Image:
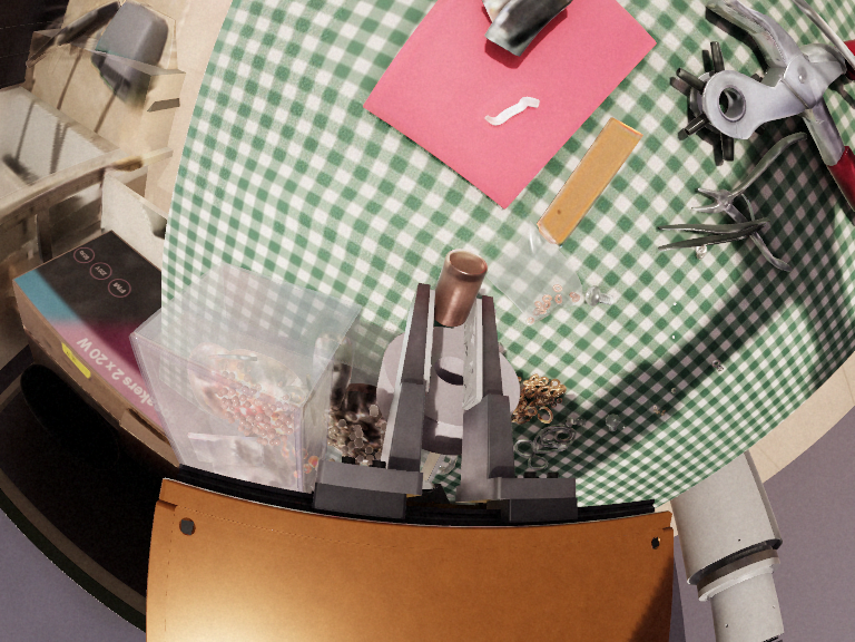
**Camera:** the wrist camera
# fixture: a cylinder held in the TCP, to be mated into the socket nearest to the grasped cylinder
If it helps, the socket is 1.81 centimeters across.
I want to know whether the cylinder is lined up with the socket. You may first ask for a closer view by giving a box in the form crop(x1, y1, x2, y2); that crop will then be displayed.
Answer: crop(350, 190, 550, 390)
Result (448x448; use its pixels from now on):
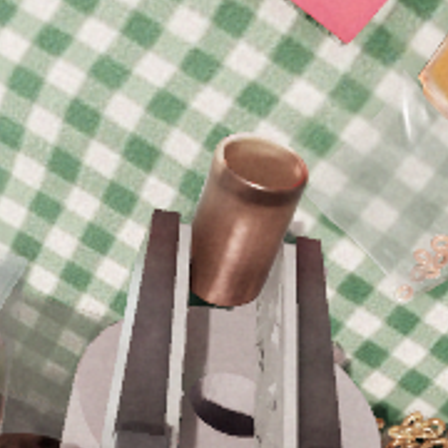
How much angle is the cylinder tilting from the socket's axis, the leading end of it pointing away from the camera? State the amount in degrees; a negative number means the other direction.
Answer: 9
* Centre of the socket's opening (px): [234, 404]
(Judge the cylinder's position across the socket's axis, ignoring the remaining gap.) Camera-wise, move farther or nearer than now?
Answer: Farther
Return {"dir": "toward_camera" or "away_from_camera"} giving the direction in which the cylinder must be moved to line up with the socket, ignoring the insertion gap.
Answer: {"dir": "away_from_camera"}
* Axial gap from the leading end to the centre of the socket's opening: 30 mm
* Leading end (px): [219, 278]
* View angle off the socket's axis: 50 degrees
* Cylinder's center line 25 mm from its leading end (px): [262, 163]
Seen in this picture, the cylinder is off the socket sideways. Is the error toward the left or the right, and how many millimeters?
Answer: Toward the left, 10 mm
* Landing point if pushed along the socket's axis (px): [178, 401]
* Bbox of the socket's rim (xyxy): [189, 372, 277, 437]
